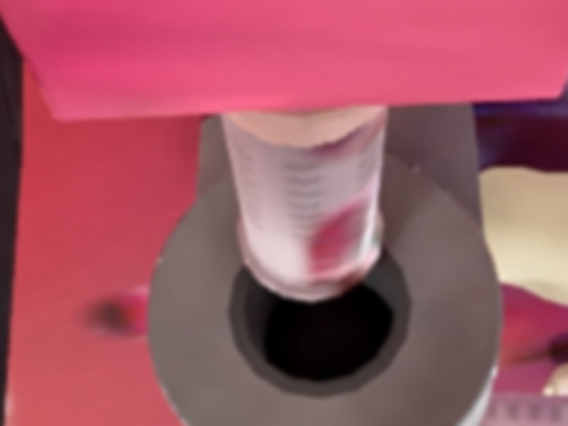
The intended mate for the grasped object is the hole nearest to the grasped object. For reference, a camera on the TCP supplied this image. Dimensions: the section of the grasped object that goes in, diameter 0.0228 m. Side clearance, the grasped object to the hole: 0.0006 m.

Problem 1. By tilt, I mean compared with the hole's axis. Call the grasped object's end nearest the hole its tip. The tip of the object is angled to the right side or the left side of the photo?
It is angled to the left side.
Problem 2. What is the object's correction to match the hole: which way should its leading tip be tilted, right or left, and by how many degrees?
Right, 5 degrees
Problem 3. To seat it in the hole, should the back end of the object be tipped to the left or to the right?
left
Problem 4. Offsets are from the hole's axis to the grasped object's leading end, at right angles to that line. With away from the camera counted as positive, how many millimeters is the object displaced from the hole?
12 mm
